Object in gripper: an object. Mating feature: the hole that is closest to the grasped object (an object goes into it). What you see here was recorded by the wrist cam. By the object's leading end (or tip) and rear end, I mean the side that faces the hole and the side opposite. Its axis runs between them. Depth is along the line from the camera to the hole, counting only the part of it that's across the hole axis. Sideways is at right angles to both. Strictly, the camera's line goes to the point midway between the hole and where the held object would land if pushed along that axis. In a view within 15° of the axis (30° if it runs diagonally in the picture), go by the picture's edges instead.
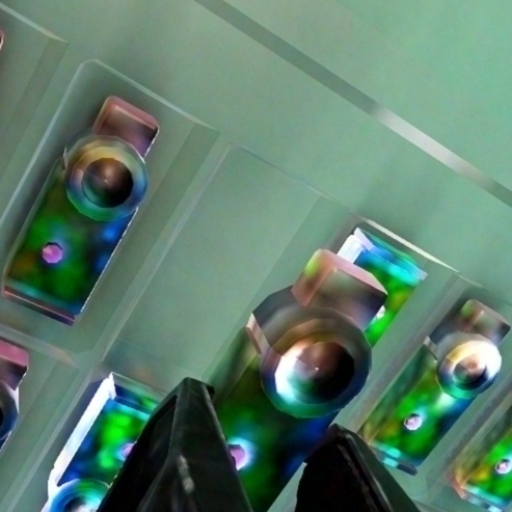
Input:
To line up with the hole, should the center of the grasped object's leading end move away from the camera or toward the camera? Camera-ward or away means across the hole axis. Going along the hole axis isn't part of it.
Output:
Away
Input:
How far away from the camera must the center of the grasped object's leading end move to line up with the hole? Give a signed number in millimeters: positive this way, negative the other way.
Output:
+8
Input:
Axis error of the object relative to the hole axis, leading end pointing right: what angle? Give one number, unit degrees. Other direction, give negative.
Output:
0
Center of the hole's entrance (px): (223,287)
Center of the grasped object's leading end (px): (265,379)
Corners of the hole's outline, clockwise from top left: (235,139), (350,207), (213,411), (100,363)
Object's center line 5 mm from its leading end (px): (276,402)
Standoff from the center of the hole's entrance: 40 mm
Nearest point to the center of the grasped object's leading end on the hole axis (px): (290,428)
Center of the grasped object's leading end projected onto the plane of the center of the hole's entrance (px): (202,246)
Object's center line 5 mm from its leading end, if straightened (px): (275,402)
